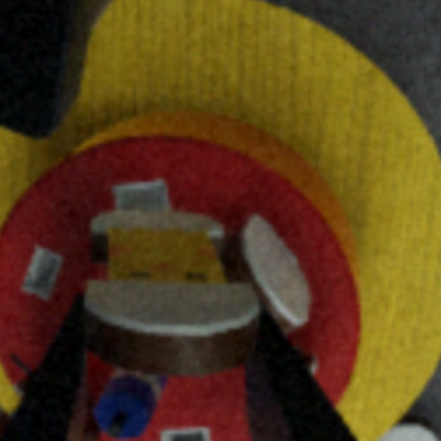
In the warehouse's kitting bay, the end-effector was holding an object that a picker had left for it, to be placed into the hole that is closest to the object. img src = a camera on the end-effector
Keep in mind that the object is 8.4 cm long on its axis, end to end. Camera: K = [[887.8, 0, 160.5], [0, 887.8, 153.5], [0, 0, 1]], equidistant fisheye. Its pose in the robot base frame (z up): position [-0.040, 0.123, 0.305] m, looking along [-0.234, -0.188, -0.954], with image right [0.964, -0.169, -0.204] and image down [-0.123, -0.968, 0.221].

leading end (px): [150, 211]
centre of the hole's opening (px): [141, 197]
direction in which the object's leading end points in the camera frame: [-0.06, -0.17, 0.98]
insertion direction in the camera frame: [0.20, -0.22, 0.95]
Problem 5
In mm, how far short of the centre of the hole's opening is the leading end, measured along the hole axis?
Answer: Can't tell exactly from this far: probably 8 to 31 mm. A closer look would help.
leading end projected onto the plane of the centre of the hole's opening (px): [169, 185]
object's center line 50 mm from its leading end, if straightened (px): [89, 290]
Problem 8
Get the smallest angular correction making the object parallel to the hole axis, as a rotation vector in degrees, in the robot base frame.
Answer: [1, -15, 0]
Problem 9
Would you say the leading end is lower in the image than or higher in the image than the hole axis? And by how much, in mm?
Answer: higher, 3.6 mm
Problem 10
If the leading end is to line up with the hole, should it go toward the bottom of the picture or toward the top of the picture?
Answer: down
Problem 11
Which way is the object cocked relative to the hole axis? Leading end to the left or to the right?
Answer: left
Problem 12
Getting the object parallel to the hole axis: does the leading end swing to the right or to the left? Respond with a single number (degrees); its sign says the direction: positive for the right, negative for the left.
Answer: 15
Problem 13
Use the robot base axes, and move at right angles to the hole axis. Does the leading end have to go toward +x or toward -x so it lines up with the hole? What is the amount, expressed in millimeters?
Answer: -x, 8.0 mm
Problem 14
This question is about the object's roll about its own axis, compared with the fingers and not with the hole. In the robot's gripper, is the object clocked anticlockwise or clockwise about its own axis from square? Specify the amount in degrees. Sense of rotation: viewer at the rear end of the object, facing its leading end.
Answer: clockwise, 1°
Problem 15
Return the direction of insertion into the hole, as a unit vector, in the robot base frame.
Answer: [0.00, 0.00, -1.00]
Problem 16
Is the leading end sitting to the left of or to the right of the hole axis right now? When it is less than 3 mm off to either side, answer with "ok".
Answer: right
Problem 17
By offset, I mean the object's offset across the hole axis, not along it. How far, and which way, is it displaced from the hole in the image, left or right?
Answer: 7.5 mm right
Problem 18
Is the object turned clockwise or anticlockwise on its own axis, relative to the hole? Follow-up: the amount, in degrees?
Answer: clockwise, 12°
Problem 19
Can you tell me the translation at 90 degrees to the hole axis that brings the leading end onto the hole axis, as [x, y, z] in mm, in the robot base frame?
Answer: [-8.0, -2.3, 0.0]
